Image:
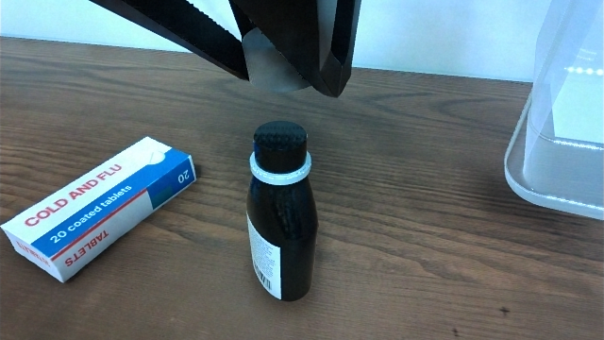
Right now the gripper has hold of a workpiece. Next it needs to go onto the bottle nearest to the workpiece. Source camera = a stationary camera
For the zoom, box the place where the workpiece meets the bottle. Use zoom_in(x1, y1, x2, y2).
zoom_in(190, 40, 380, 230)
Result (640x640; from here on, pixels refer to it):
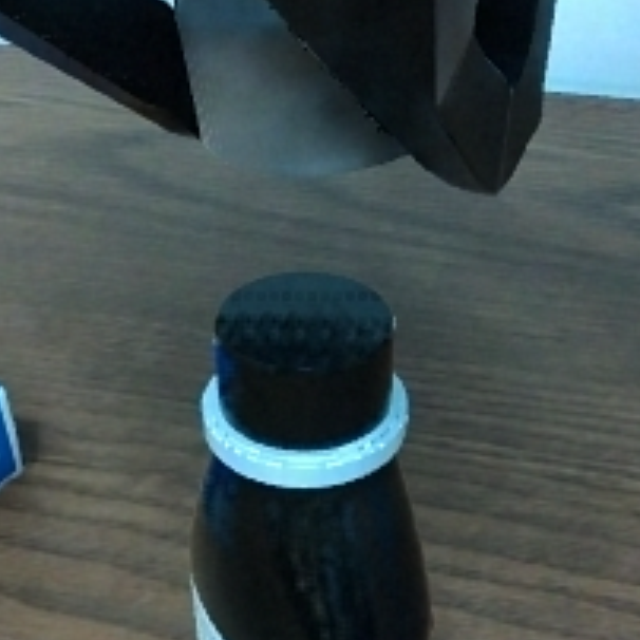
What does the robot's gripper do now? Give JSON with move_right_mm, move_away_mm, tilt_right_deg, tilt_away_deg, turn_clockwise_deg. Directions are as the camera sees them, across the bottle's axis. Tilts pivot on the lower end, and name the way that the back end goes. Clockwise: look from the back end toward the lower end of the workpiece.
{"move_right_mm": -3.4, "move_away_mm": 4.9, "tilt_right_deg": 8, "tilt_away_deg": 2, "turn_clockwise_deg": 0}
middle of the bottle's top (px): [304, 317]
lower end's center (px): [331, 112]
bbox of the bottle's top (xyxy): [212, 269, 396, 371]
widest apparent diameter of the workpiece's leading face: 263 px
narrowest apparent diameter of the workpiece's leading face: 115 px
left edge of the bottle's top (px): [211, 316]
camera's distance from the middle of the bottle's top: 15.2 cm
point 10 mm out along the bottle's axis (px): [303, 253]
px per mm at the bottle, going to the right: 7.3
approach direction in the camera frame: [-0.03, 0.77, 0.64]
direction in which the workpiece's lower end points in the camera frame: [0.11, 0.74, 0.66]
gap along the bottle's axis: 31.4 mm
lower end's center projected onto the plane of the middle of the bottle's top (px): [330, 337]
